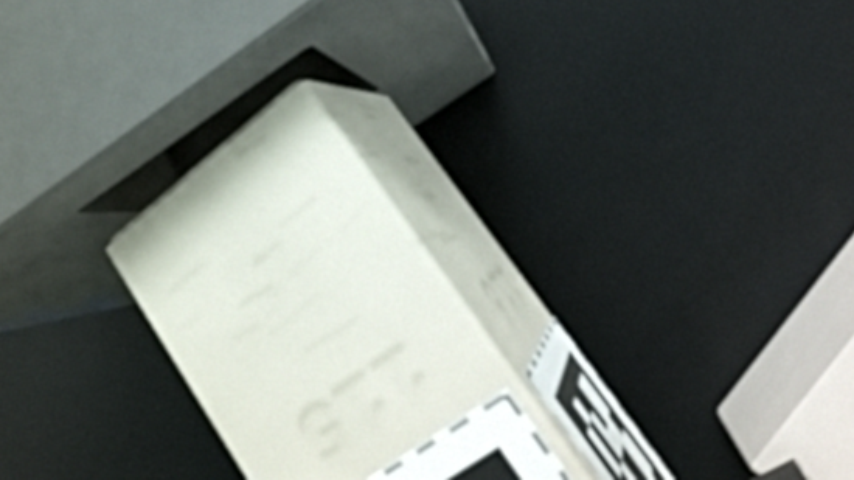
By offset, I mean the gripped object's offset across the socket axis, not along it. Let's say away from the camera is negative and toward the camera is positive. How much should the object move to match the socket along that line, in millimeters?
+1 mm

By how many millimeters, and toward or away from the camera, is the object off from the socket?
1 mm away from the camera.

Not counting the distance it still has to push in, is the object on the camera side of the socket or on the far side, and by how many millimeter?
On the far side, 1 mm.

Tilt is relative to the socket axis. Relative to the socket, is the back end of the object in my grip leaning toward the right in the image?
Yes
